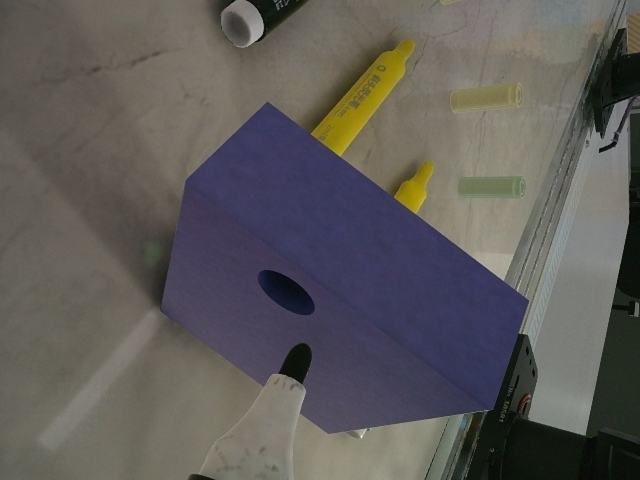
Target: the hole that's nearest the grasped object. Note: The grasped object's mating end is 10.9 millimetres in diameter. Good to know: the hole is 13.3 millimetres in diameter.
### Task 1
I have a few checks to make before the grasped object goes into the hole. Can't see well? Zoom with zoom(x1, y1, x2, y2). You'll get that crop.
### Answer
zoom(130, 140, 470, 480)
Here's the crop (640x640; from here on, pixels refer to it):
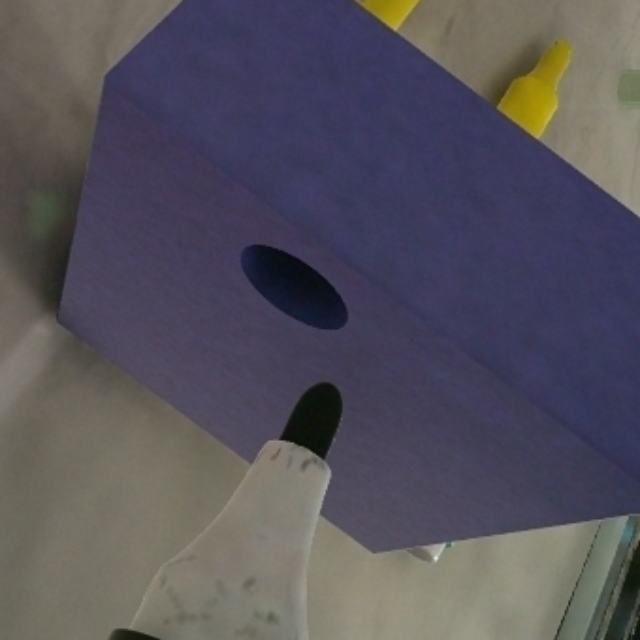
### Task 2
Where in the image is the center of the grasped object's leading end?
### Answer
(331, 384)
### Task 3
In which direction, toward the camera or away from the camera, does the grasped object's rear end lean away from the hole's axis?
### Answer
toward
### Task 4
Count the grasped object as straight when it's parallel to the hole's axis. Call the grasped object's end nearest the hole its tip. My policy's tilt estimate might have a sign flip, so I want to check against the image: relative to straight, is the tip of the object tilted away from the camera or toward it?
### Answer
The tip is tilted away from the camera.
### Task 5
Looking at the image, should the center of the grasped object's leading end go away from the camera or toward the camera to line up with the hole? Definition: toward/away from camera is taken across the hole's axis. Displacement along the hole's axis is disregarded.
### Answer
away
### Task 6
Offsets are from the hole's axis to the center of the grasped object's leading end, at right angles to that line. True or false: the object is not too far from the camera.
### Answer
True
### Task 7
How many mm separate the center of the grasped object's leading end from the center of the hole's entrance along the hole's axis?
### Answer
8 mm
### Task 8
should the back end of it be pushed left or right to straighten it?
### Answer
left
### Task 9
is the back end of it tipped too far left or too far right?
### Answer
right
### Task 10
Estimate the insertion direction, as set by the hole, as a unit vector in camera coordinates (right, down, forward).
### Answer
[0.49, -0.69, 0.53]
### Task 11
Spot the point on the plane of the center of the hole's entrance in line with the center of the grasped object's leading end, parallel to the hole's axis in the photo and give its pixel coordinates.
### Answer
(372, 318)
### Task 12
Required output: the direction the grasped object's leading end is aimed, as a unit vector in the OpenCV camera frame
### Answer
[0.36, -0.72, 0.59]
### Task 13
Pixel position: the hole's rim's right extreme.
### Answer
(345, 324)
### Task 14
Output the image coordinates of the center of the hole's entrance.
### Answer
(293, 288)
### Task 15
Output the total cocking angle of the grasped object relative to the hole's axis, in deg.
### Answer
8°
